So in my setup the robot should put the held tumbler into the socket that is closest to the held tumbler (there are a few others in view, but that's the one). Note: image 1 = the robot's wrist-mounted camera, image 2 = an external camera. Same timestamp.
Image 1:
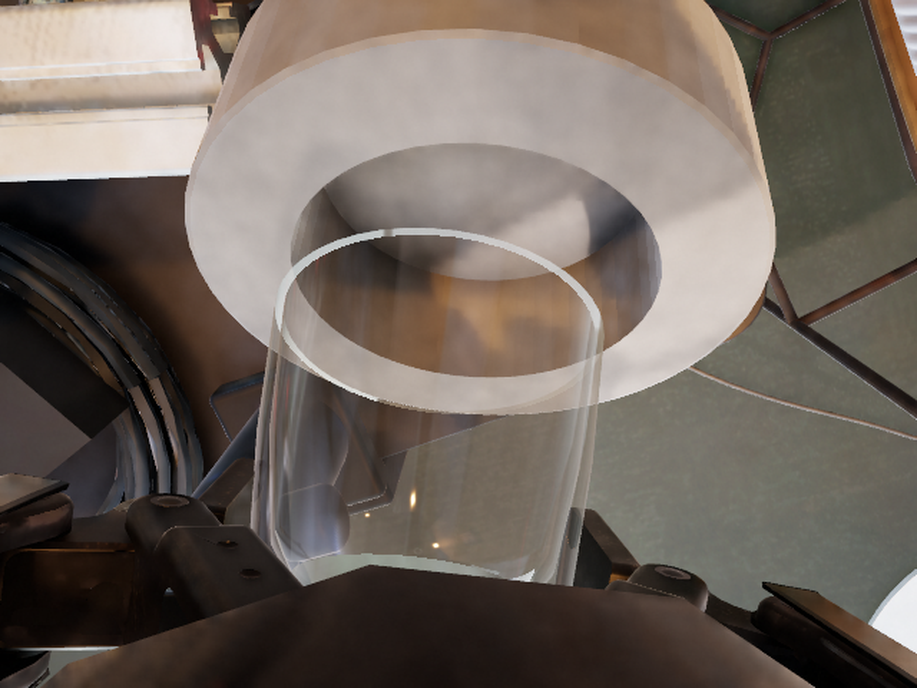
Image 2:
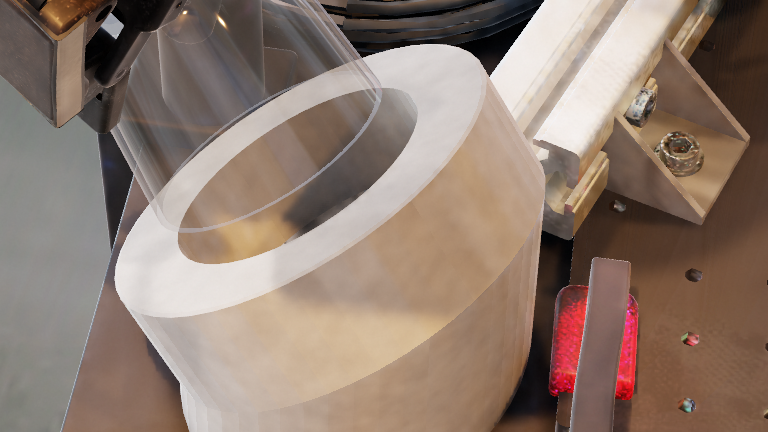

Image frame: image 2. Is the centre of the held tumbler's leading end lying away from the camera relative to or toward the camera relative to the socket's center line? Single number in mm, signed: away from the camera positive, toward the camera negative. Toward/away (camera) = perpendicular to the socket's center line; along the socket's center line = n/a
+18

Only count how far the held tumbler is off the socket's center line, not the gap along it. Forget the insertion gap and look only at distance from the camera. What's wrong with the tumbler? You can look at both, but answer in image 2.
Too far from the camera.

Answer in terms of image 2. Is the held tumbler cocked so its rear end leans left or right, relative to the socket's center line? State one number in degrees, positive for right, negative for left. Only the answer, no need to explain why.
0

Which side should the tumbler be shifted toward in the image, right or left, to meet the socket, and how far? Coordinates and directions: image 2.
Right, 3 mm

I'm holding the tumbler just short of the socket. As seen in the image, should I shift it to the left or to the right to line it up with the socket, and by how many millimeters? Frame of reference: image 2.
To the right, 3 mm
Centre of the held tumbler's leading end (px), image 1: x=438, y=337
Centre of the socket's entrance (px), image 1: x=473, y=283
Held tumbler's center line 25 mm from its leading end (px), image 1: x=427, y=432
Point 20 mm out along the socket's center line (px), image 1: x=467, y=360
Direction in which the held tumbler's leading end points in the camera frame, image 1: [0.08, -0.84, 0.54]
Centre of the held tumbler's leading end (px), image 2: x=268, y=149
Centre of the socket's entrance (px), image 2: x=296, y=173
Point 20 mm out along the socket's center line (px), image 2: x=260, y=119
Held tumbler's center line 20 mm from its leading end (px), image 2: x=233, y=96
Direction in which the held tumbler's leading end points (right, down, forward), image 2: [0.49, 0.77, 0.40]
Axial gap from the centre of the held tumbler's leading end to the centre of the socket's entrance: 4 mm
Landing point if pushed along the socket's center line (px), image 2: x=274, y=159
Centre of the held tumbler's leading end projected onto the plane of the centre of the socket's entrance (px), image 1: x=439, y=324
